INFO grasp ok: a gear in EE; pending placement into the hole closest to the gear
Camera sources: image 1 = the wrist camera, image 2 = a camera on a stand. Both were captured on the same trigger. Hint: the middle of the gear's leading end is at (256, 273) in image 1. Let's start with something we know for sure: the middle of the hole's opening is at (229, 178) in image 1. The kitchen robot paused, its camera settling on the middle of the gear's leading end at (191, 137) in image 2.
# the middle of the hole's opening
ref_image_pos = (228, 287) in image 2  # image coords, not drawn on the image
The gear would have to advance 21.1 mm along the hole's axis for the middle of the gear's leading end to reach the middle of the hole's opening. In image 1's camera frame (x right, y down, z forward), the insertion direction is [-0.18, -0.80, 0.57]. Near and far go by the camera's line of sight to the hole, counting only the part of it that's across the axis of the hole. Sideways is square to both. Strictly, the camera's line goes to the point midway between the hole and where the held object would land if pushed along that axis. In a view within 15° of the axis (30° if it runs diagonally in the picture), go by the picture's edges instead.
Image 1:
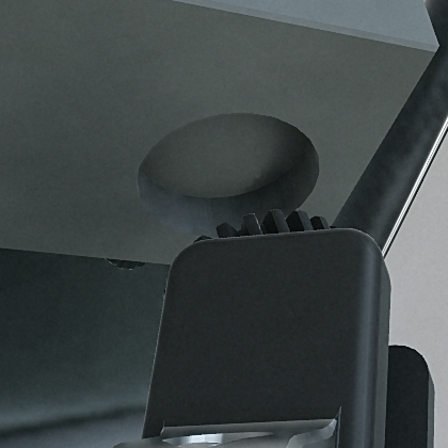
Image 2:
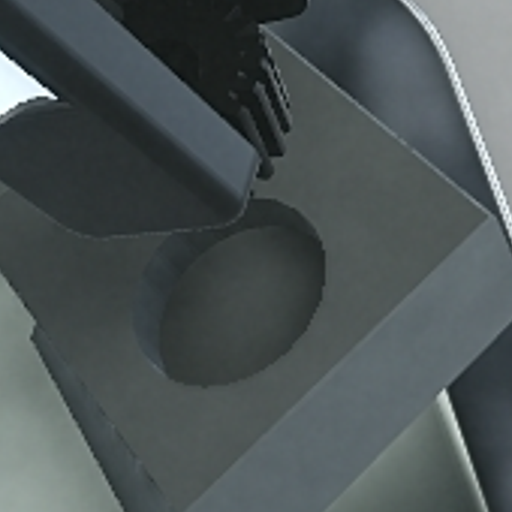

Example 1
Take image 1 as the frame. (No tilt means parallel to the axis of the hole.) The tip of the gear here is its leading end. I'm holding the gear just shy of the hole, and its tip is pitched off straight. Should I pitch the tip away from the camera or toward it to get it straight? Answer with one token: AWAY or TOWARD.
TOWARD

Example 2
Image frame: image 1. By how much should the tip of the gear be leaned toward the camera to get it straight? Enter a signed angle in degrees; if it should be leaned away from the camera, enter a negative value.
1.8°

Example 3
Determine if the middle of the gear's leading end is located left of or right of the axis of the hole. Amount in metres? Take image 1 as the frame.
0.0011 m right

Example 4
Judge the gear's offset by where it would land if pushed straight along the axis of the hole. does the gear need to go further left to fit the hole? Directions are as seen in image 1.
yes

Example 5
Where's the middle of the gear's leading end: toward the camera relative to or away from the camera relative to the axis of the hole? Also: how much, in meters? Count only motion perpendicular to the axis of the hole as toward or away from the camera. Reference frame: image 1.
0.0072 m toward

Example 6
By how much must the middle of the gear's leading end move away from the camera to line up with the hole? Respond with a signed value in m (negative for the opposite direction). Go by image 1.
+0.0072

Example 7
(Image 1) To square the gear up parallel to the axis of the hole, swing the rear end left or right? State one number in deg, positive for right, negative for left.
-7.5

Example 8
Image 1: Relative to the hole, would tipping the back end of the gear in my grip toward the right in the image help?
No

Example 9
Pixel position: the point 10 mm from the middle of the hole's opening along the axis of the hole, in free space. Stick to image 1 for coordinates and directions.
(240, 238)

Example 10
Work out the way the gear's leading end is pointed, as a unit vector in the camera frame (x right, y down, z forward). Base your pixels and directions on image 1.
[-0.31, -0.75, 0.58]

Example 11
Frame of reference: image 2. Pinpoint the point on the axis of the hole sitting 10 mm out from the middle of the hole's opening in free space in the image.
(193, 245)

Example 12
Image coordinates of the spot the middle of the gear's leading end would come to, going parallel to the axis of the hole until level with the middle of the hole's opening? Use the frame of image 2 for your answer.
(264, 235)

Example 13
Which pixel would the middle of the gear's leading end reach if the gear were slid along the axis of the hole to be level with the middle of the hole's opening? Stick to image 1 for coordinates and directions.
(231, 139)

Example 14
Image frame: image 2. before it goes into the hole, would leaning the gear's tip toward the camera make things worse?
no

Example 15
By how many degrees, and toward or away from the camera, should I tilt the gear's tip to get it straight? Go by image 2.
5.6 degrees, toward the camera.

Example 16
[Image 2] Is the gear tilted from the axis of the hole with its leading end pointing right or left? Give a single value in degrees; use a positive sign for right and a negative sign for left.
-5.2
